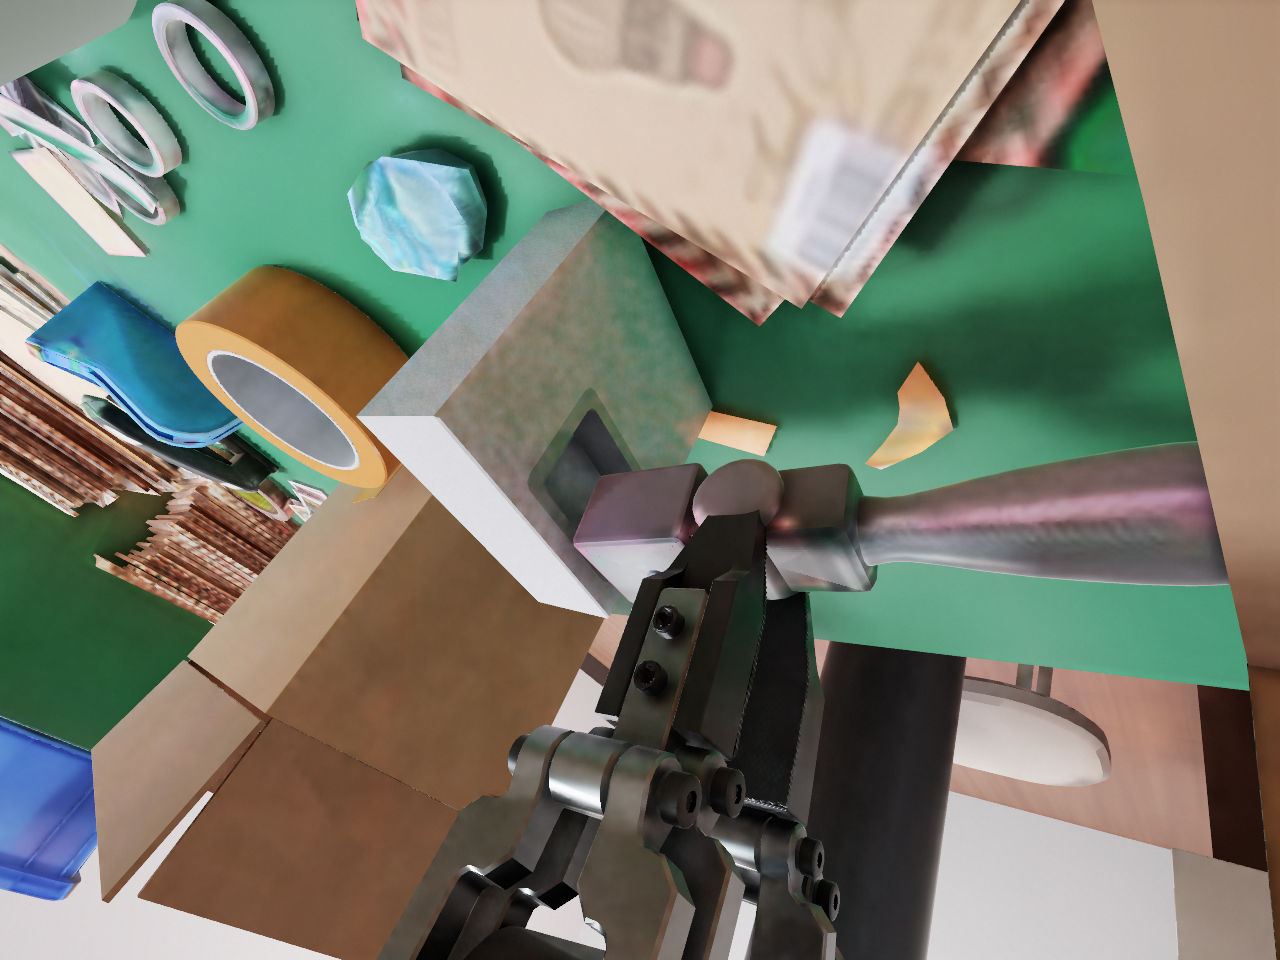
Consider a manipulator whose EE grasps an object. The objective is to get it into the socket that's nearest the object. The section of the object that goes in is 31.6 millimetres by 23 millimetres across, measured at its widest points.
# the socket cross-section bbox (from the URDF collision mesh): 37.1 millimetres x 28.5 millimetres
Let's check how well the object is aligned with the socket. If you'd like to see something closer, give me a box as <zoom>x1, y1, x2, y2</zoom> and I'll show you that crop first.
<zoom>400, 150, 1180, 930</zoom>
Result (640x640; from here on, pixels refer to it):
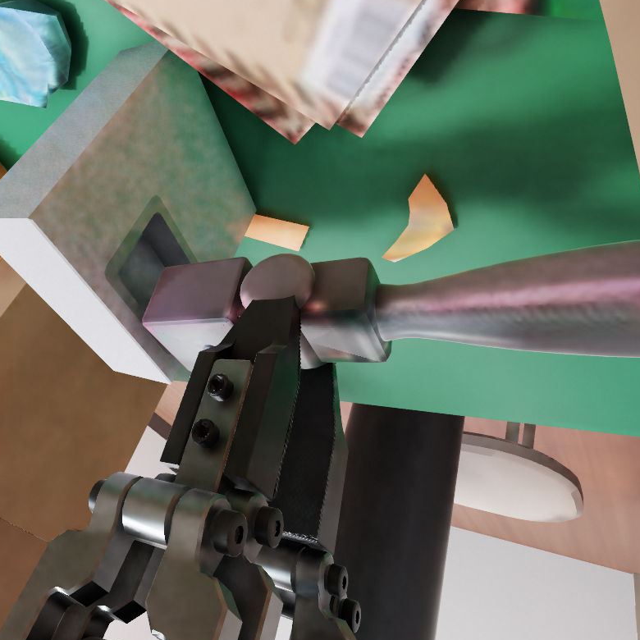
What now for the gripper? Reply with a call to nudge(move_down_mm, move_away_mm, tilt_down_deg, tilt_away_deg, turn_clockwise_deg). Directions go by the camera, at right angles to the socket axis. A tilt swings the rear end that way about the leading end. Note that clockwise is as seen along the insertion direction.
nudge(-14.0, -2.5, 9, 1, 2)
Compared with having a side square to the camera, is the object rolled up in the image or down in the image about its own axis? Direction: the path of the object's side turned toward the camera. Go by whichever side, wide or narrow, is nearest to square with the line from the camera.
up
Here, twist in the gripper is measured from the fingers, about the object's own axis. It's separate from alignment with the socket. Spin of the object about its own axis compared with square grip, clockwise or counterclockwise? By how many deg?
counterclockwise, 1°
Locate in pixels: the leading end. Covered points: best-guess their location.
(175, 320)
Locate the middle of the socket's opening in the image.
(163, 277)
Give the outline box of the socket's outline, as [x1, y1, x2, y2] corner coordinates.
[115, 208, 201, 342]
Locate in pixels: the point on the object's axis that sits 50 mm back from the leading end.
(319, 312)
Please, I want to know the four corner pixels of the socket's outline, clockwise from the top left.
(157, 208), (201, 280), (168, 342), (115, 274)
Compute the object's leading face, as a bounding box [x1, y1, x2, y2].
[138, 265, 206, 373]
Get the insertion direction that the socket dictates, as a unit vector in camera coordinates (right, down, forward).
[-0.83, -0.06, 0.56]
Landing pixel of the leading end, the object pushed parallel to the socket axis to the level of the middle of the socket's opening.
(162, 318)
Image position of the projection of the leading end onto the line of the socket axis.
(176, 278)
